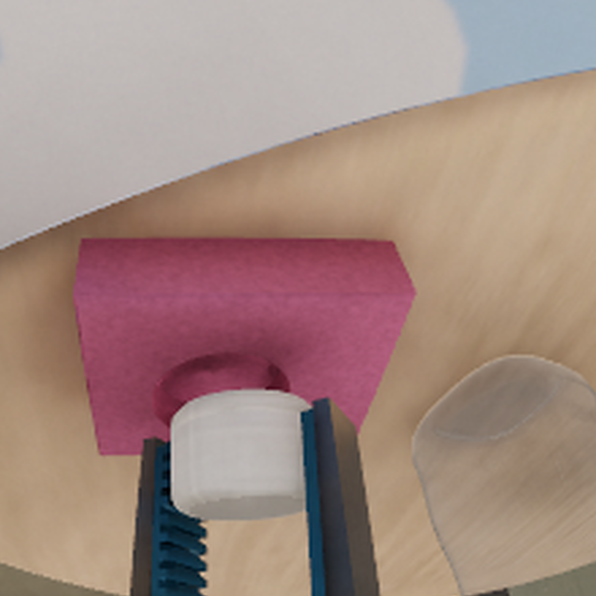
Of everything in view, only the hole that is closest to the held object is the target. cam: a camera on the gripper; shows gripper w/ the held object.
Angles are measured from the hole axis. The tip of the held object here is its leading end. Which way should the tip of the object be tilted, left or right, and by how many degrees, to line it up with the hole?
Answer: Left, 5 degrees
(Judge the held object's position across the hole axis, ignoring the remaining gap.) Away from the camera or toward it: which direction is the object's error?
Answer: Toward the camera.
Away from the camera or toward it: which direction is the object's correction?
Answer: Away from the camera.
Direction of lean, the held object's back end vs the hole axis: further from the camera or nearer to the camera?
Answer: further
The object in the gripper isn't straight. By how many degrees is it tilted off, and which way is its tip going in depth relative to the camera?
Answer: 15°, tip toward the camera
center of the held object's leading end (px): [244, 413]
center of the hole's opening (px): [221, 399]
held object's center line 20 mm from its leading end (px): [249, 501]
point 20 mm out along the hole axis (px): [229, 468]
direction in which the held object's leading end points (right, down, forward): [-0.07, -0.87, 0.48]
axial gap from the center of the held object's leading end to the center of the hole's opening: 12.5 mm
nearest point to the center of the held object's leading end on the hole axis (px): [226, 441]
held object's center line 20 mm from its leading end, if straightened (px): [256, 492]
